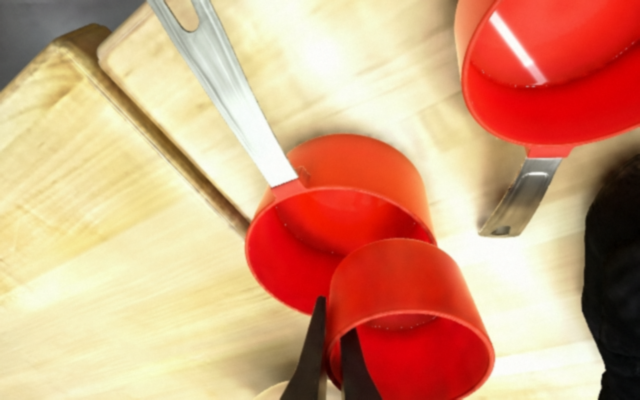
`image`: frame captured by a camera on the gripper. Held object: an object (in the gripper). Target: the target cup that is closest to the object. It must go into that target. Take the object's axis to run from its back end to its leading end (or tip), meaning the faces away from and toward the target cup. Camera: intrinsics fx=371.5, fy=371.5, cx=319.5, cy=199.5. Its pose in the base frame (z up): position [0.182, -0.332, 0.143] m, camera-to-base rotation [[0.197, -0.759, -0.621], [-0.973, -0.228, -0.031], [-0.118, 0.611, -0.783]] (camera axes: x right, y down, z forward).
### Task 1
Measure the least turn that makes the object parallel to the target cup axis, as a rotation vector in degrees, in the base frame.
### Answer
[-2, -6, 0]
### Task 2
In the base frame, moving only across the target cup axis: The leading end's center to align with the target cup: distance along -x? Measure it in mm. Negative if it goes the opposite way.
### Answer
14.5
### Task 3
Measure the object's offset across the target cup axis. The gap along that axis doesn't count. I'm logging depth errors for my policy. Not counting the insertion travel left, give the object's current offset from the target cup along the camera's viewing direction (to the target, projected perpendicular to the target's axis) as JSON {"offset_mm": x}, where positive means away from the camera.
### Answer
{"offset_mm": -8.8}
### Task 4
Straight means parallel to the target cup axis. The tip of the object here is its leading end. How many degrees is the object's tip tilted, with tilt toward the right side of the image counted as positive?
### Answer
-3°
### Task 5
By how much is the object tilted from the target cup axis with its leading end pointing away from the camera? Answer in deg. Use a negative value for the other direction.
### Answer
5
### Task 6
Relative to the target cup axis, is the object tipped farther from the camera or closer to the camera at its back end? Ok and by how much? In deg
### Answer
closer, 5°
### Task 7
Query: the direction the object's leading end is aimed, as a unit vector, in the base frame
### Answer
[-0.10, 0.03, -0.99]
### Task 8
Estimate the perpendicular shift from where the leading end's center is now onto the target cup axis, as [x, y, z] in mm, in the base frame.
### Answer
[-14.5, 20.8, 0.0]
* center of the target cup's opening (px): (338, 264)
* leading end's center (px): (395, 285)
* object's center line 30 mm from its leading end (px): (404, 352)
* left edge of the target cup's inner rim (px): (249, 260)
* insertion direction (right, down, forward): [0.12, -0.61, 0.78]
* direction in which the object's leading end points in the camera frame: [0.07, -0.54, 0.84]
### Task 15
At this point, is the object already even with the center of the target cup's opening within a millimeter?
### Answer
no
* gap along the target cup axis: 17.3 mm
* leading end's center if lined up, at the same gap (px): (335, 295)
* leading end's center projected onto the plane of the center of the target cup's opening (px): (393, 253)
